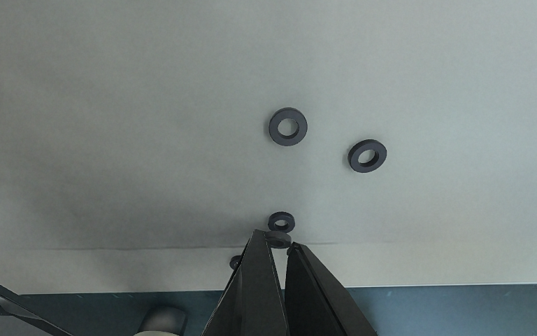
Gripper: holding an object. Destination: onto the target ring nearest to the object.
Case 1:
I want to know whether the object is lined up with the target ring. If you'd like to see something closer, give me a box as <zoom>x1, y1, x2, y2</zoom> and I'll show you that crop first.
<zoom>230, 170, 330, 270</zoom>
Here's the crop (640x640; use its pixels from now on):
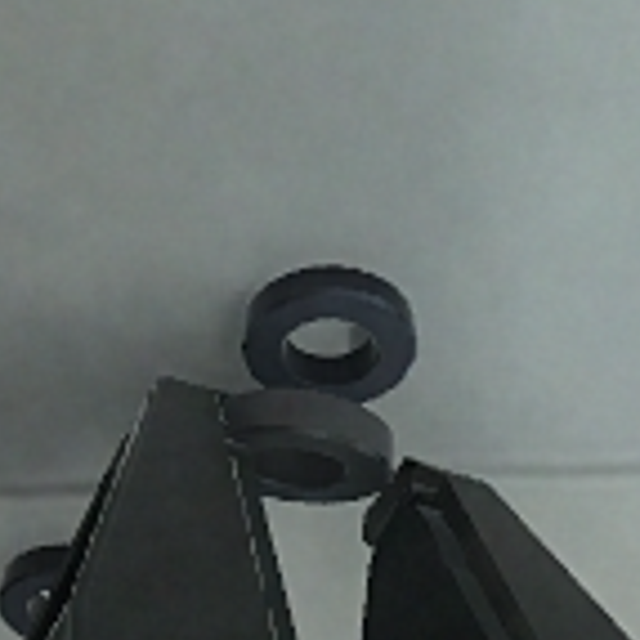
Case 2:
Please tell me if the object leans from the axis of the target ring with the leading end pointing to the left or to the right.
Right
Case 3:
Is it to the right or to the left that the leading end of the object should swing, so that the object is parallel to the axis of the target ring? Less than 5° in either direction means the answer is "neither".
Left
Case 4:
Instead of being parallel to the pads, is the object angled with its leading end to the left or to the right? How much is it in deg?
0°
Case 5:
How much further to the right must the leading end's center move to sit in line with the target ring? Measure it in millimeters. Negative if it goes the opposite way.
1.7
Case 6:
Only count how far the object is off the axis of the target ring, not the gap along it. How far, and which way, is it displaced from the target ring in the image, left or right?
1.7 mm left
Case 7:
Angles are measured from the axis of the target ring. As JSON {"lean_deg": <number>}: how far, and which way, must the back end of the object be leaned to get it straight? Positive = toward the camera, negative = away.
{"lean_deg": 15}
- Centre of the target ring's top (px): (330, 354)
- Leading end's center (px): (300, 427)
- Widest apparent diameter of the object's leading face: 188 px
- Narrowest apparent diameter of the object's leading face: 75 px
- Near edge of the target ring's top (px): (328, 291)
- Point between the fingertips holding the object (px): (288, 430)
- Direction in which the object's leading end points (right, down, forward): [0.12, -0.73, 0.67]
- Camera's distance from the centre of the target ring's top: 6.6 cm
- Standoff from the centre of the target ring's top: 4.6 mm
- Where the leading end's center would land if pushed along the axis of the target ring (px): (299, 354)
